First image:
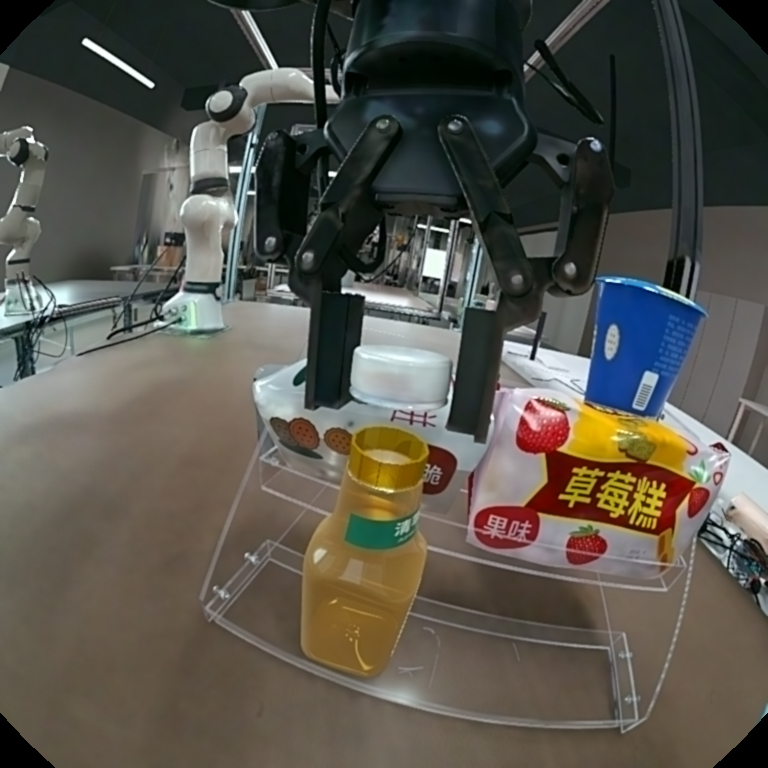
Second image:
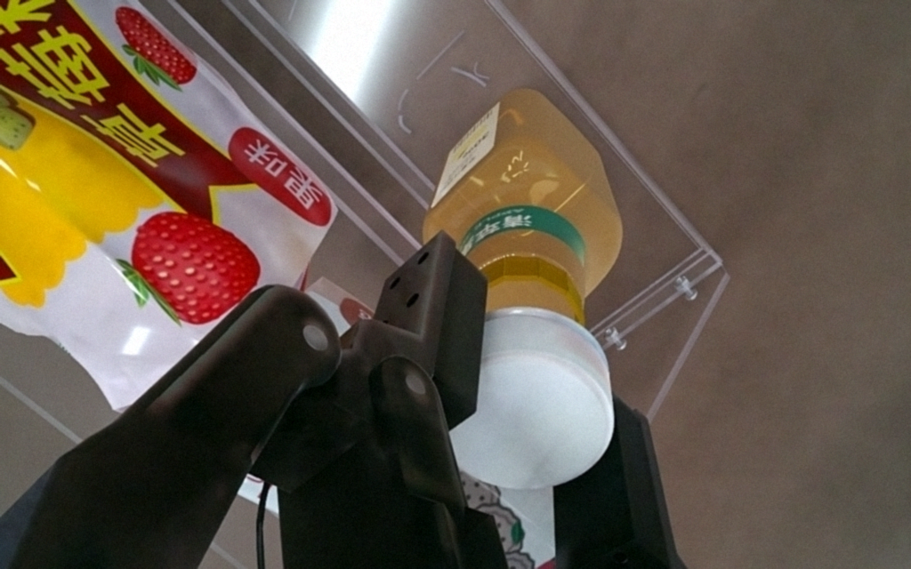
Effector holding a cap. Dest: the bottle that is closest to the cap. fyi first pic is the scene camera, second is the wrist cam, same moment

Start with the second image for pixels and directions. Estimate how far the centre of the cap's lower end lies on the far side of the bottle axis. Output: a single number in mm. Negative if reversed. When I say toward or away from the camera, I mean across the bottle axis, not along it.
-0.3

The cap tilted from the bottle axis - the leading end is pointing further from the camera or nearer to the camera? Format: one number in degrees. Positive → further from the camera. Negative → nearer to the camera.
-6

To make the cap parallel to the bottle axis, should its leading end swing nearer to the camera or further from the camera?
Further
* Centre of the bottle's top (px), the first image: (390, 443)
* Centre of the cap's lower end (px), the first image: (399, 395)
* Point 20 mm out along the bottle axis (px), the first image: (398, 399)
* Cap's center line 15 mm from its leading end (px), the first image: (403, 357)
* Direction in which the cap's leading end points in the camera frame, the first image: [-0.11, 0.97, 0.23]
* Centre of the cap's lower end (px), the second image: (522, 377)
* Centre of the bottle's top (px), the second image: (520, 332)
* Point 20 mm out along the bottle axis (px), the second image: (520, 374)
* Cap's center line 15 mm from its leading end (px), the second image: (521, 421)
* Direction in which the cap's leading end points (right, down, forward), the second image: [0.09, -0.51, 0.85]
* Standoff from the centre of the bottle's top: 21.8 mm
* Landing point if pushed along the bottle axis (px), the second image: (522, 331)
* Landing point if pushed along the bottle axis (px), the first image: (389, 443)

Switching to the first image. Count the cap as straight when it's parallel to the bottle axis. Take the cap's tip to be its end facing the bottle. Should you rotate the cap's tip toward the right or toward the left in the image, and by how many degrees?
Toward the left, 3°

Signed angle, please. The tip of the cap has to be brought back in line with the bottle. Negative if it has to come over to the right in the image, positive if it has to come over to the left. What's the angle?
3°

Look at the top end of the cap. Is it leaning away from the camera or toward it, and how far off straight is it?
Away from the camera, 5 degrees

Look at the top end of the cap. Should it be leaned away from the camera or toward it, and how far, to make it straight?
Toward the camera, 5 degrees

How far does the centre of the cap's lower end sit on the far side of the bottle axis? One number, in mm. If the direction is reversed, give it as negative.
-0.5
